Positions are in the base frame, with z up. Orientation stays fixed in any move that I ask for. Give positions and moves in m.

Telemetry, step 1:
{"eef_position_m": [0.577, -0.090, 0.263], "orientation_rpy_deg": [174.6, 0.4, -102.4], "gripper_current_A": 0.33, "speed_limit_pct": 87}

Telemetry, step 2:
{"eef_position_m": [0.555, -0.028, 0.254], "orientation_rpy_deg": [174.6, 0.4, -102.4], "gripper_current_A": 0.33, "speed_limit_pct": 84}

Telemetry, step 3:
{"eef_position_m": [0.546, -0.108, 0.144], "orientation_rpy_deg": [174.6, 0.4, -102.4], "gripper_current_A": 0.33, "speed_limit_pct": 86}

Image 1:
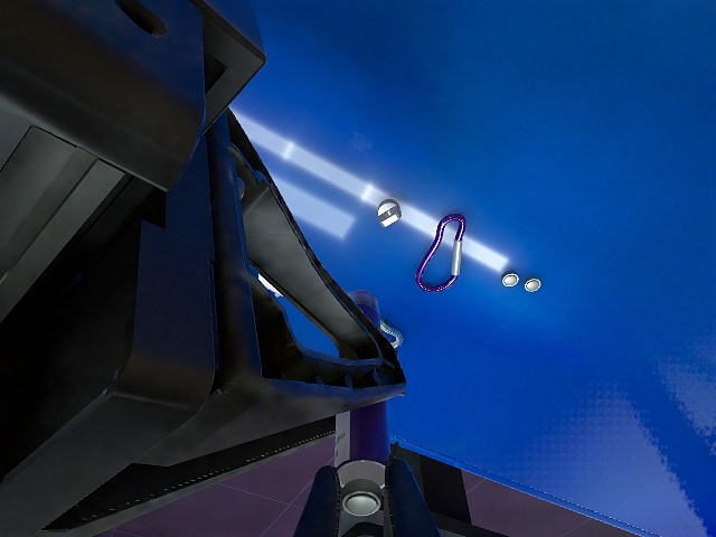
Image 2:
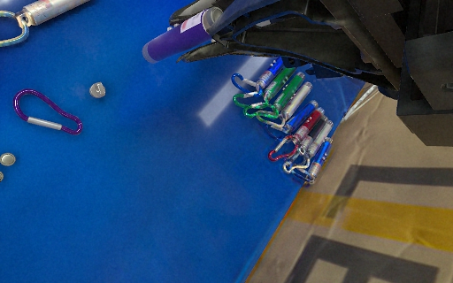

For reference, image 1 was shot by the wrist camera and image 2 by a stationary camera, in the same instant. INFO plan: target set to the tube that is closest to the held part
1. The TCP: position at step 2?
[0.555, -0.028, 0.254]
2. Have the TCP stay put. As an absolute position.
[0.546, -0.108, 0.144]
